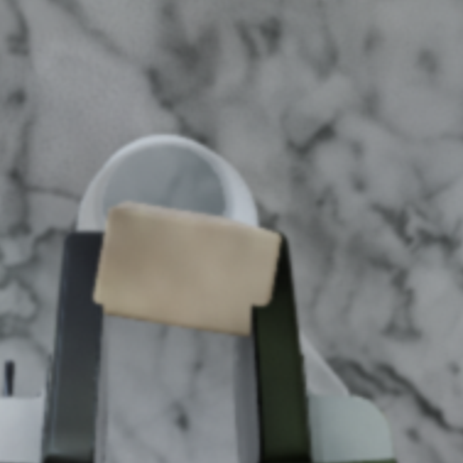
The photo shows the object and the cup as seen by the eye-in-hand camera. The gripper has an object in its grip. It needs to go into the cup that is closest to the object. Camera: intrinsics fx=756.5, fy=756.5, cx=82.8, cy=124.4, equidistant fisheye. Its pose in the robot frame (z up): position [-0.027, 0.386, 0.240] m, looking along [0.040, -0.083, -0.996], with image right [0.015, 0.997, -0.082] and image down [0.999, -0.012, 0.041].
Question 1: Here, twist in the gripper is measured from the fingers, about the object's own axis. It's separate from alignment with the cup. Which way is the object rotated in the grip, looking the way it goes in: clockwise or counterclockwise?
clockwise
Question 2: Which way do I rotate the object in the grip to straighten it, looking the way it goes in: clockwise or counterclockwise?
counterclockwise
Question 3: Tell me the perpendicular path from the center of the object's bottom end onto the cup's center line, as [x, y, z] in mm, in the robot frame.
[0.4, -0.2, 0.0]
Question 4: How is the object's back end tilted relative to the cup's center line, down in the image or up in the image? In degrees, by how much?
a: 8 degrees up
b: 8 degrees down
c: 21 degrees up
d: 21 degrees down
a
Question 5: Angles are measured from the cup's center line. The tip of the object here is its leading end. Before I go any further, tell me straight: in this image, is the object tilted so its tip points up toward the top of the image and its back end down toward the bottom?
No
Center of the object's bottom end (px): (170, 240)
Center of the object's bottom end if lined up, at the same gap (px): (169, 242)
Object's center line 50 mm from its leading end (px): (179, 258)
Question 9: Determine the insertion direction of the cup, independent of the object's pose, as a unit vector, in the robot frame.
[0.00, 0.00, -1.00]
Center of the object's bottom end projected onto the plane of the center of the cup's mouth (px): (168, 230)
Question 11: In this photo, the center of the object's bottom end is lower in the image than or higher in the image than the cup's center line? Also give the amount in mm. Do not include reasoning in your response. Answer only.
Higher, 0.4 mm
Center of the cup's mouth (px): (168, 232)
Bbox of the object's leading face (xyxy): [114, 200, 226, 280]
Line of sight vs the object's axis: 4 degrees
